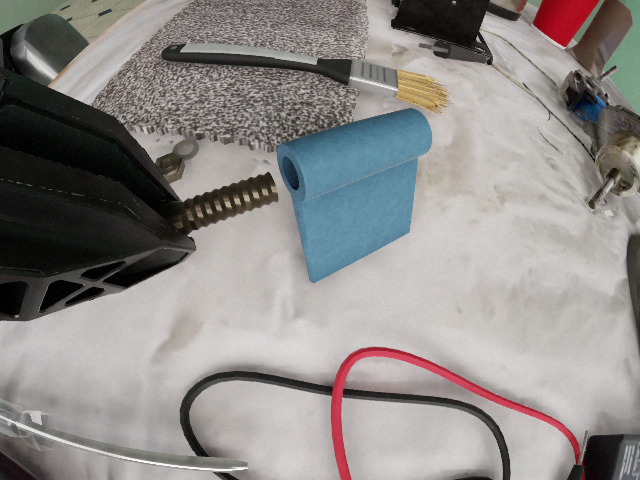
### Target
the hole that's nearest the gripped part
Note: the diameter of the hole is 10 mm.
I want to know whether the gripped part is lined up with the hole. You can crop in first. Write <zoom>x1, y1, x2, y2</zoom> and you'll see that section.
<zoom>180, 80, 400, 300</zoom>
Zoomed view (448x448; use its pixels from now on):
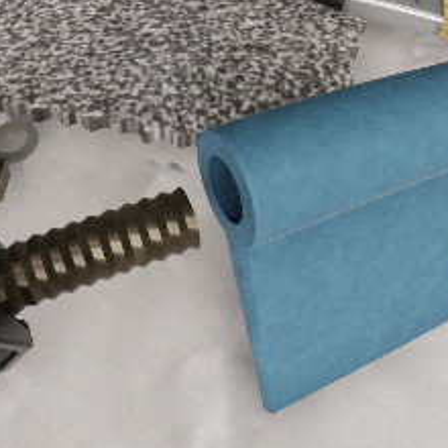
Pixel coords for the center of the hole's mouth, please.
(224, 190)
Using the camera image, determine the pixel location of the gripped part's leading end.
(188, 218)
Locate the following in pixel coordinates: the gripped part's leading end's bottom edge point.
(198, 250)
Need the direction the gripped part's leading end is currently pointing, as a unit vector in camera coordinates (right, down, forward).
[0.89, -0.34, 0.30]
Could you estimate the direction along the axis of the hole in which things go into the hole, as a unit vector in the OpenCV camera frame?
[0.85, -0.40, 0.34]
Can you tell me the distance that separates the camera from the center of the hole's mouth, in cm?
8.5 cm
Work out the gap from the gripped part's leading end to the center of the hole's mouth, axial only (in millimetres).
7.4 mm
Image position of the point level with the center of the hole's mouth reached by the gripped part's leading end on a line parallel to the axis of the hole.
(240, 198)
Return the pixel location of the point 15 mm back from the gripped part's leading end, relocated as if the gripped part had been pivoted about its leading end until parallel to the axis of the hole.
(76, 263)
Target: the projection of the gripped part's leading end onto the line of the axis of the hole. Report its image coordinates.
(174, 209)
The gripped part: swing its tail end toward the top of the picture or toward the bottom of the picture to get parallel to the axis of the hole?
Down
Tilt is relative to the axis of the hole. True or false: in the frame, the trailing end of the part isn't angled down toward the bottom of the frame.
True
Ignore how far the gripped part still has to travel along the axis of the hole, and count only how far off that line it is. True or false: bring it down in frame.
False
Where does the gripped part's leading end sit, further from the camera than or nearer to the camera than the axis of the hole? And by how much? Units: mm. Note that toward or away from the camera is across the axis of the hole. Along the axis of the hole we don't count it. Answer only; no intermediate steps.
Nearer, 4.5 mm
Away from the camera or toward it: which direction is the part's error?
Toward the camera.
